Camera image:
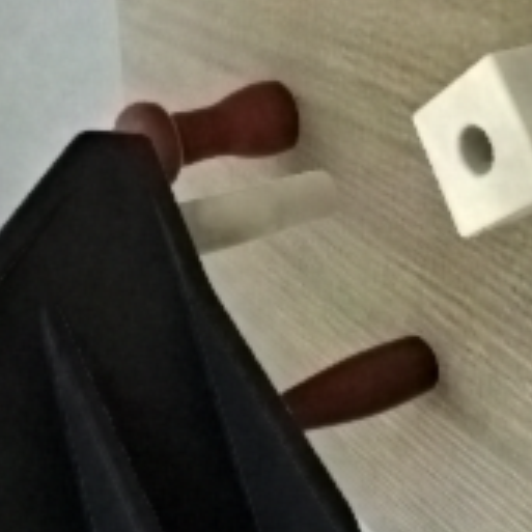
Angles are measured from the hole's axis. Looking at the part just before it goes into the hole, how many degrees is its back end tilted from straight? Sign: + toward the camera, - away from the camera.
+14.4°
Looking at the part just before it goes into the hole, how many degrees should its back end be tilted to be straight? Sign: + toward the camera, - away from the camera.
-14.4°
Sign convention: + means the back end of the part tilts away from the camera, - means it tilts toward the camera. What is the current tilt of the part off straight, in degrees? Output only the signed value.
-14.4
